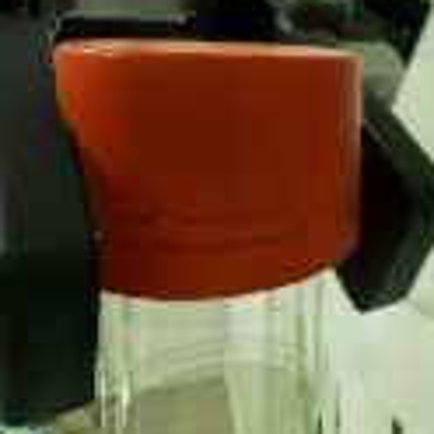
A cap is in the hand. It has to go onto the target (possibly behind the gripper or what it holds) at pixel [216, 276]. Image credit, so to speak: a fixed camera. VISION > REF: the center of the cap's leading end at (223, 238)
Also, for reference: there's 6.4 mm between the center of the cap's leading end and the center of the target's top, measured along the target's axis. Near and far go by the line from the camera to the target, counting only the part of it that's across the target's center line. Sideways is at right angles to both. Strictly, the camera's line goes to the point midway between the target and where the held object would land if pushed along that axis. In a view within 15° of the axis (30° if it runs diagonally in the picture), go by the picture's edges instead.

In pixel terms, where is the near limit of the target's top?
(216, 328)
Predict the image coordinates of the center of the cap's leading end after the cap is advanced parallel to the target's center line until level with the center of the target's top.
(224, 289)
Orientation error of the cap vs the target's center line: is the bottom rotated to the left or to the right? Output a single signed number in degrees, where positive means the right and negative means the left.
+0.1
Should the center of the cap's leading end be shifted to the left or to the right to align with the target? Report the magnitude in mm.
0.8 mm left
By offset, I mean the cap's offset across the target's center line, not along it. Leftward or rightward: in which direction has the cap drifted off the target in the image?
Rightward
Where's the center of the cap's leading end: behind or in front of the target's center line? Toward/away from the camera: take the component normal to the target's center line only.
In front
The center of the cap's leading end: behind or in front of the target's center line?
In front
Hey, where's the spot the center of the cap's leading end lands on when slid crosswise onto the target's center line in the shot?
(216, 227)
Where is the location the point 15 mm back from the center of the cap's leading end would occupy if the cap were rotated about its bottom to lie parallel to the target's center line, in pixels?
(223, 112)
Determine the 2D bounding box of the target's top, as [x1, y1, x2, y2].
[96, 240, 321, 329]
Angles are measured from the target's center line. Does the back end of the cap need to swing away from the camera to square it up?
Yes
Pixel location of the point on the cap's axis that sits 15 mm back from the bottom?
(222, 112)
